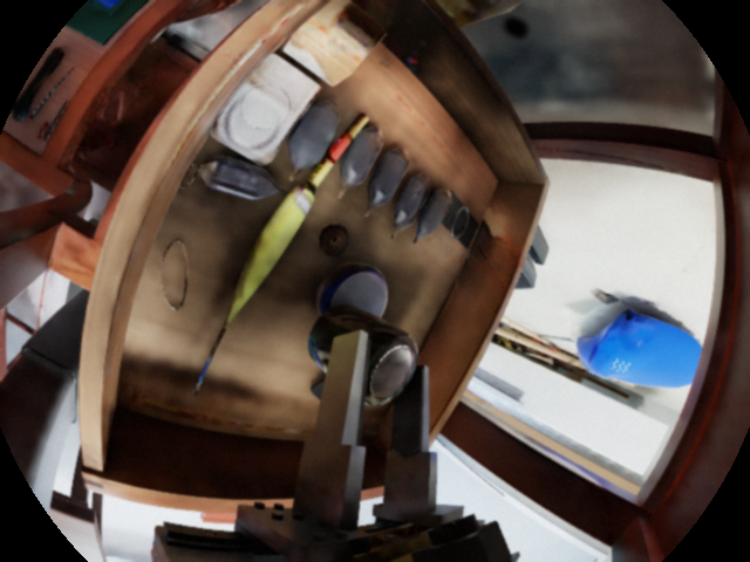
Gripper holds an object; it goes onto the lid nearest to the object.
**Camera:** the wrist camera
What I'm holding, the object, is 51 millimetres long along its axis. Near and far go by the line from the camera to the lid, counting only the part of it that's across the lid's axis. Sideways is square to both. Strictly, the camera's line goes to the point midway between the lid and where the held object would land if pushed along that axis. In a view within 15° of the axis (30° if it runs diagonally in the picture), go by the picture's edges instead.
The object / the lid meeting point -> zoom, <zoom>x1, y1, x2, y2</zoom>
<zoom>210, 210, 430, 430</zoom>
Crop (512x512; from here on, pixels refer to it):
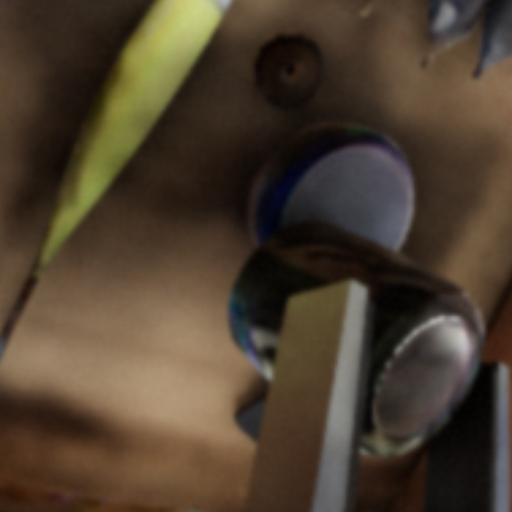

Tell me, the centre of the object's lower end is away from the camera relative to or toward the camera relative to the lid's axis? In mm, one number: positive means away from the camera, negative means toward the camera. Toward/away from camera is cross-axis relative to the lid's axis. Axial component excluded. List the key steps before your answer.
Leading end at x=291, y=291, lid at x=347, y=217
Gap along the axis ≈ 4.4 mm
Pushed straight on, it lands at x=283, y=284
Its miss has a component of 11.2 px toward the camera
Scale that way ≈ 3.15 px/mm
Offset = 11.2 / 3.15 = 3.6 mm
Final answer: -3.6

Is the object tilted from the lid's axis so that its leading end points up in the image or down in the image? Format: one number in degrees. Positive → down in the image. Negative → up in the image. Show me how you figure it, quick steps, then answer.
Leading end at x=291, y=291
50 mm back along its center line: x=427, y=369
If it were straight, that would be at x=413, y=397
The difference has a component of 31.0 px up in the image
At about 5.25 px/mm, that's 31.0 / 5.25 = 5.9 mm
Its tail end leans asin(5.9 / 50) = 7° that way, so its leading end points down in the image
Final answer: 7

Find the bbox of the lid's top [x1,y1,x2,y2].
[270, 133, 416, 295]

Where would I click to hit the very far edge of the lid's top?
x=396, y=257

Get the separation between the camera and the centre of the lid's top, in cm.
16.6 cm

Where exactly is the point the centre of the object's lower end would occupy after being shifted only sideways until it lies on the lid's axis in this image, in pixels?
x=357, y=222

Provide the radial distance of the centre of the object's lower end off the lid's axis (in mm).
23.7
